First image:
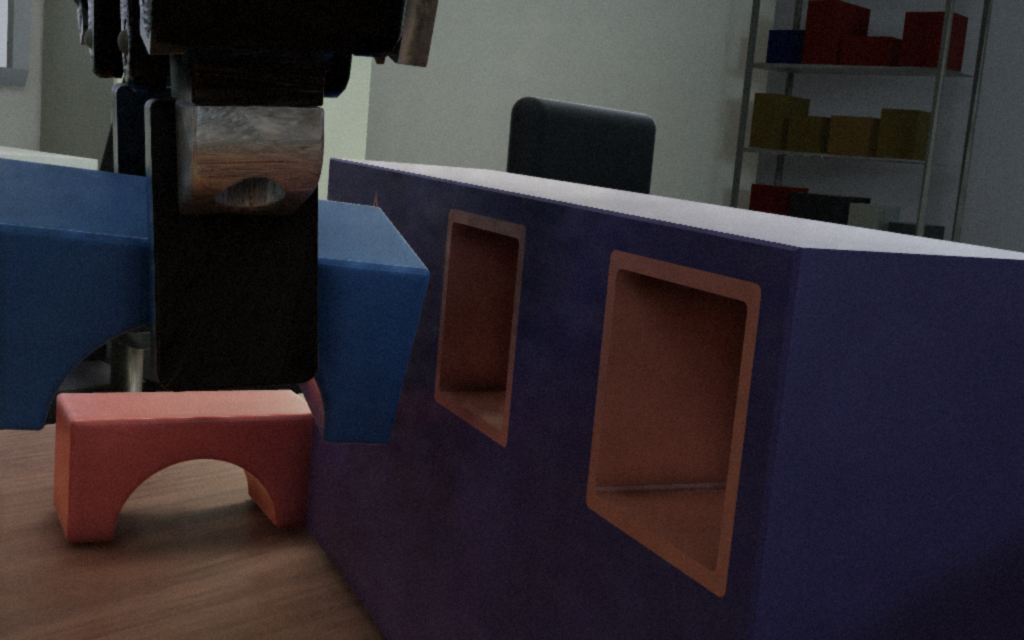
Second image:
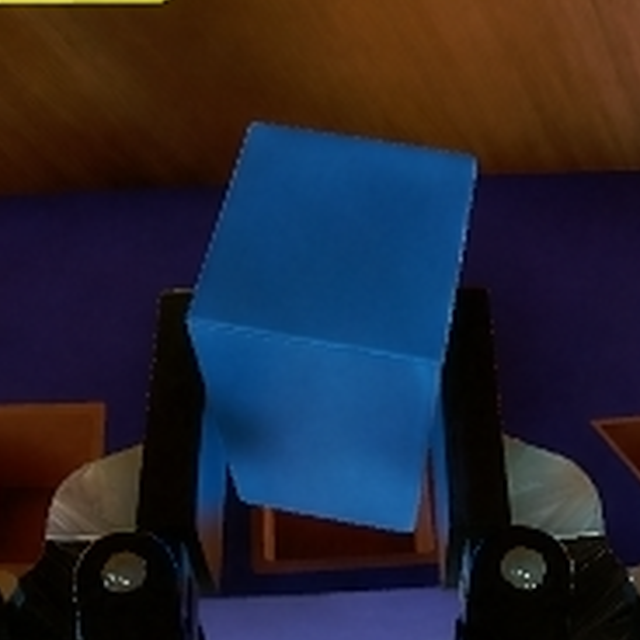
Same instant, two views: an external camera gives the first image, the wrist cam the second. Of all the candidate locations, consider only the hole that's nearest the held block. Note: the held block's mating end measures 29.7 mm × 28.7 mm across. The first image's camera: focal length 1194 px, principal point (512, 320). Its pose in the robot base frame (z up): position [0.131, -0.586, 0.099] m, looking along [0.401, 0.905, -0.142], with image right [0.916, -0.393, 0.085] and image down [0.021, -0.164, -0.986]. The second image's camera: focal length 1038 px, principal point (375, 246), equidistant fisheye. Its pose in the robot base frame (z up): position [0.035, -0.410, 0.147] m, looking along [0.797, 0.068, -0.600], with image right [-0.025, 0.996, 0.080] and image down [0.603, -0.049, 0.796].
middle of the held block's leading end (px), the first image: (385, 322)
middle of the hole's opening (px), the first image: (476, 320)
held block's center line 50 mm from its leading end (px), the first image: (51, 292)
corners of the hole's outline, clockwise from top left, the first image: (452, 220), (519, 239), (502, 432), (438, 390)
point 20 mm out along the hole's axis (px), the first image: (358, 318)
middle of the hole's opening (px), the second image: (344, 478)
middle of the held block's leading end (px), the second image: (343, 436)
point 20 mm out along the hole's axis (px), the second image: (344, 427)
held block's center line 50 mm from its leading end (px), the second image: (338, 279)
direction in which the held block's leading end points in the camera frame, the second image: [-0.01, 0.55, 0.84]
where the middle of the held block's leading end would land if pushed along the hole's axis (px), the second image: (343, 475)
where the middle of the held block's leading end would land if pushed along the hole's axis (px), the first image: (475, 324)
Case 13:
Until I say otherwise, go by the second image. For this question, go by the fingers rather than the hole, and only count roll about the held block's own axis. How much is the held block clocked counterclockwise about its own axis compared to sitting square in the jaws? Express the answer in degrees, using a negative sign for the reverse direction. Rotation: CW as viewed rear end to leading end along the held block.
-12
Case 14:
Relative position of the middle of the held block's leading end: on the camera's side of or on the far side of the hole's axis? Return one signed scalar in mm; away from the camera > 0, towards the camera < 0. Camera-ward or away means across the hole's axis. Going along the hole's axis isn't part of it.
0.6
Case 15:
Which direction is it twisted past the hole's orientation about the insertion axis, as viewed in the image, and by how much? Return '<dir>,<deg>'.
clockwise,15
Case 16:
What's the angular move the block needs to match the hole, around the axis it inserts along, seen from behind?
15 degrees counterclockwise
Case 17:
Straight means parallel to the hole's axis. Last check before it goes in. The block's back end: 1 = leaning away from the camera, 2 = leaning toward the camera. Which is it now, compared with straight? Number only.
2
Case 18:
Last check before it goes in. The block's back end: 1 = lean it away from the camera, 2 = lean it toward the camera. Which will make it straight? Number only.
1
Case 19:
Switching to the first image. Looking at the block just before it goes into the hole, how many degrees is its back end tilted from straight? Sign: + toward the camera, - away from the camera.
+2°
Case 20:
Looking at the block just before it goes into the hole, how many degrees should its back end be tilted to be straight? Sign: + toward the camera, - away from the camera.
-2°
